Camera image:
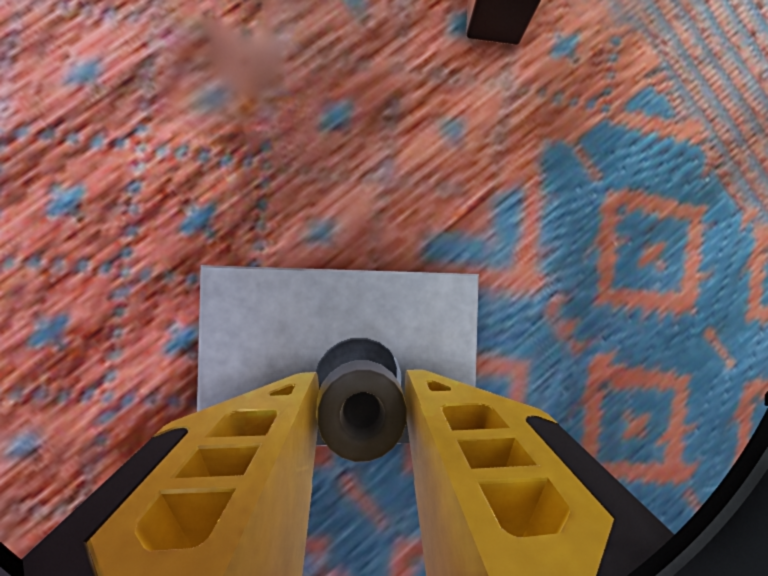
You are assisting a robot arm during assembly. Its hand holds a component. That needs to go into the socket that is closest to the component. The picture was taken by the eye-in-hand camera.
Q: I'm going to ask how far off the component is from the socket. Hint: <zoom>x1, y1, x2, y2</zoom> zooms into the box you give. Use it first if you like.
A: <zoom>240, 300, 460, 520</zoom>
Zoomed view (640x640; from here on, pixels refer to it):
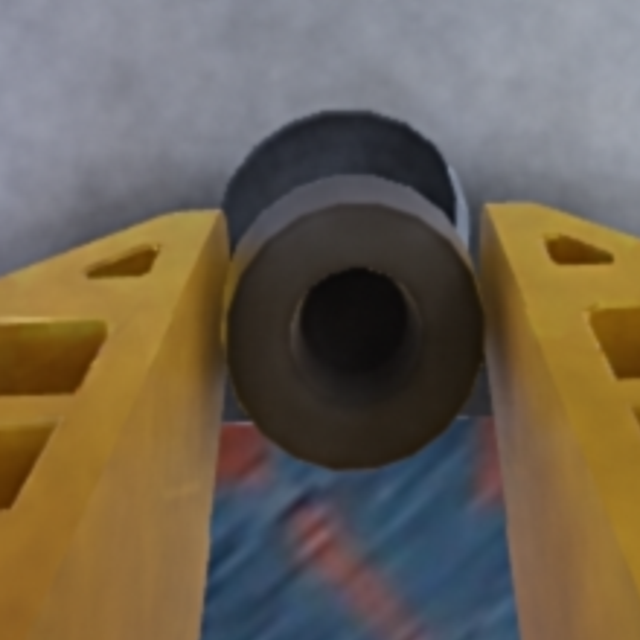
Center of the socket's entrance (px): (344, 236)
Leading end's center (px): (350, 301)
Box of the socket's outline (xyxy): [215, 110, 469, 362]
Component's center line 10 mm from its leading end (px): (355, 327)
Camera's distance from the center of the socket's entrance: 11.0 cm
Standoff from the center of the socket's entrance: 3 mm
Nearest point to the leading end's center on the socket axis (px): (345, 244)
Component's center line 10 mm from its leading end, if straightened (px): (357, 337)
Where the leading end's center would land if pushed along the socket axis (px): (349, 291)

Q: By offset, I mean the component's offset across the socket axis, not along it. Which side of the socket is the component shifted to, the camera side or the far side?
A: The far side, 6 mm.

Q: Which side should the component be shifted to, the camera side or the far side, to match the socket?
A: The camera side, 6 mm.

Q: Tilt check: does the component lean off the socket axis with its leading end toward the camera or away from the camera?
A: Away
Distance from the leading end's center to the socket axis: 6 mm
